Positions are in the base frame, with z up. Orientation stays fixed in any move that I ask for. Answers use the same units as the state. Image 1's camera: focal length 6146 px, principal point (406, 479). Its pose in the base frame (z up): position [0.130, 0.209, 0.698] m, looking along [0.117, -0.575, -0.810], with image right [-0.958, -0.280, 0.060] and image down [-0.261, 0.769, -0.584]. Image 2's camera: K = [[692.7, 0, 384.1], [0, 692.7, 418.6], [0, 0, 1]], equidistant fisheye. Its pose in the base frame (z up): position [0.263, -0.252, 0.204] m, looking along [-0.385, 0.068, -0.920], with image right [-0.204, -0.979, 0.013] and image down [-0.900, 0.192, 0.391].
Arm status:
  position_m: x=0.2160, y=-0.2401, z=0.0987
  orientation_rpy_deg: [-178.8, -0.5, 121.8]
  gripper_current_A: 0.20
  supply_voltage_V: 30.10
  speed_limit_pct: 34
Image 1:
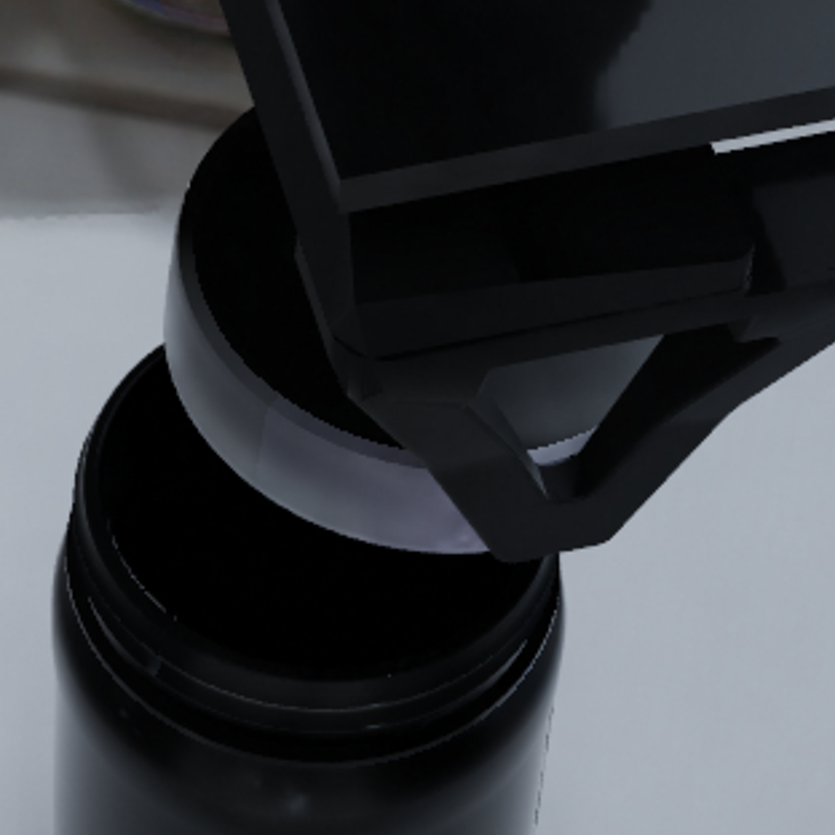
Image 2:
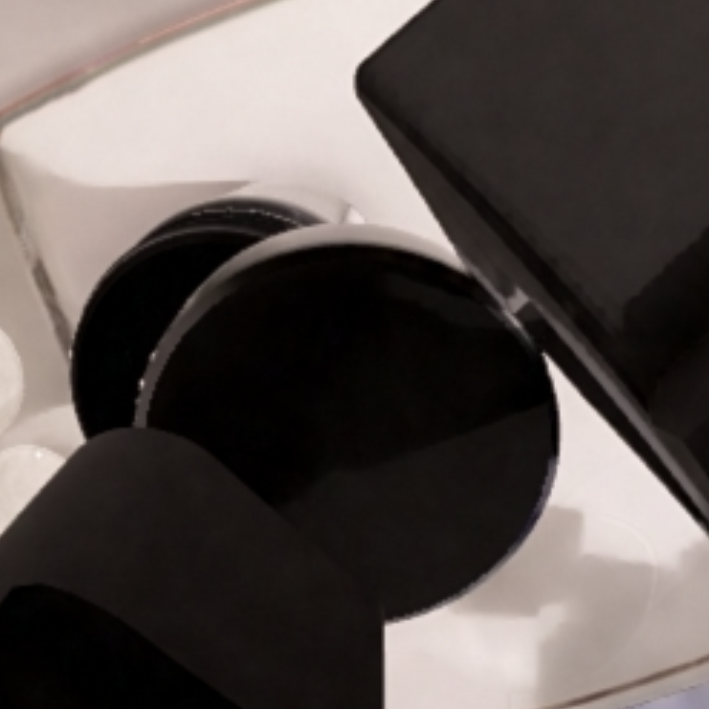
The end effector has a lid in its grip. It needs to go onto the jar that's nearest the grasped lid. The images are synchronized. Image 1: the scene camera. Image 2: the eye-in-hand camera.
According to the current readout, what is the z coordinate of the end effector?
0.0987 m

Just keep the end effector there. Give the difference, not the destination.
x=0.0000, y=0.0000, z=0.0000
